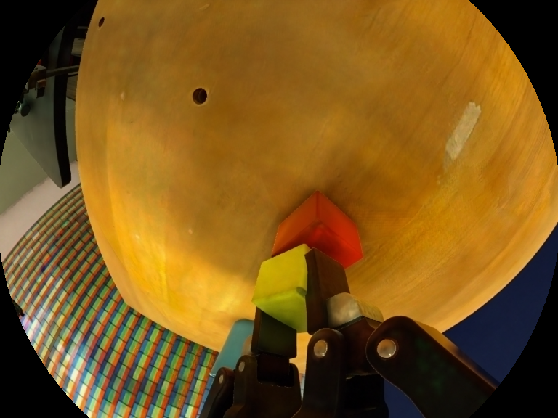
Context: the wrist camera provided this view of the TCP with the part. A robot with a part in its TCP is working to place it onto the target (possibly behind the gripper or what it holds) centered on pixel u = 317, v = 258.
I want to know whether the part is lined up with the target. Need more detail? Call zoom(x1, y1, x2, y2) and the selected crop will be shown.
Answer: zoom(220, 150, 410, 340)
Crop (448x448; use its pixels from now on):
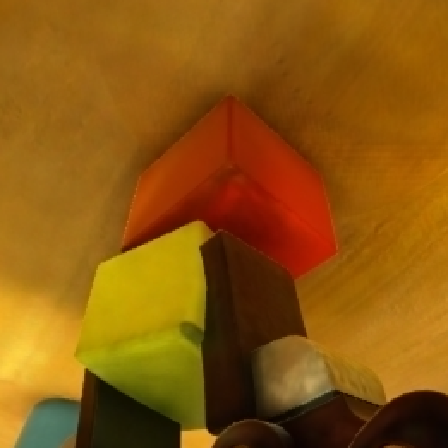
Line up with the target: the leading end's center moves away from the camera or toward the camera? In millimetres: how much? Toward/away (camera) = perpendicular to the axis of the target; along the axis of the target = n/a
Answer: toward, 6 mm
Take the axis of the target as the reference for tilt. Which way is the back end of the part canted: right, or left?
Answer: It's canted left.
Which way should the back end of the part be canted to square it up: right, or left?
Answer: It should be canted right.
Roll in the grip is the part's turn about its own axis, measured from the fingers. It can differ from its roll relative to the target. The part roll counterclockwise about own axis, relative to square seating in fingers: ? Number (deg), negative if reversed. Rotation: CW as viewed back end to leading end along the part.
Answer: -8
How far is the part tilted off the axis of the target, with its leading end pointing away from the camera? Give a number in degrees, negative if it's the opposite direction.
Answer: 3
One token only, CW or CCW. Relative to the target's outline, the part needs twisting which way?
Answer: CCW
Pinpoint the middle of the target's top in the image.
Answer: (229, 255)
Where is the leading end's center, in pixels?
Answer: (192, 286)
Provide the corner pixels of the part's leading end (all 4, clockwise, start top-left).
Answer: (97, 263), (197, 211), (286, 306), (188, 341)
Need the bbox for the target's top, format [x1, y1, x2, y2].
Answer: [115, 160, 343, 321]
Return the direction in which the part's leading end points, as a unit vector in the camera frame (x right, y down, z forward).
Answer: [0.23, -0.49, 0.84]
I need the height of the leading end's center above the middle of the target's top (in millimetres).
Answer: 5 mm
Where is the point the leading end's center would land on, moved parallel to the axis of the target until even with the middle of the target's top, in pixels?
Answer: (194, 270)
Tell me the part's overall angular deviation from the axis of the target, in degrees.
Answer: 5°
